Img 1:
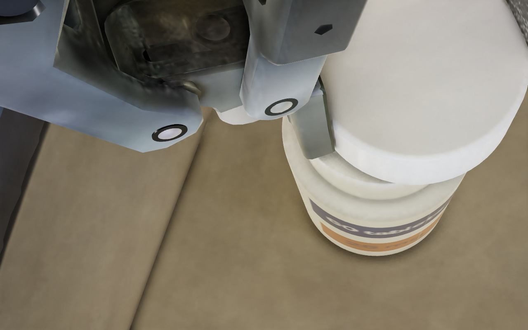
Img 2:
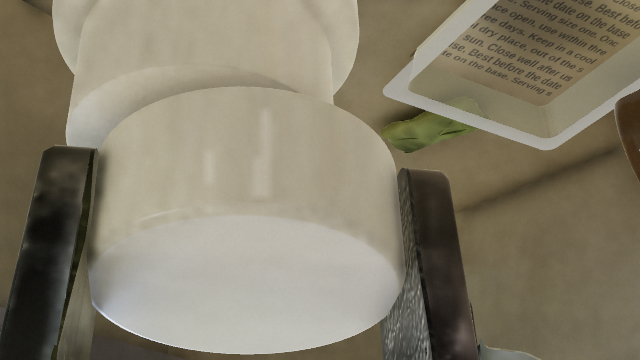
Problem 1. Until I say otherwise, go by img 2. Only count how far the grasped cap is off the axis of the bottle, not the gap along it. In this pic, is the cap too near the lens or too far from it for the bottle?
Too far
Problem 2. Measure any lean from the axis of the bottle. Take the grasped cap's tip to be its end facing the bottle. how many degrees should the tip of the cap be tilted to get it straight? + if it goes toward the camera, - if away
+1.8°
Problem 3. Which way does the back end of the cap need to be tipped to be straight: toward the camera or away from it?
The back end needs to be tipped away from the camera.
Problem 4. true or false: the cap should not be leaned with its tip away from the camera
true
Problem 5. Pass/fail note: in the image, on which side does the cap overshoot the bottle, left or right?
Right
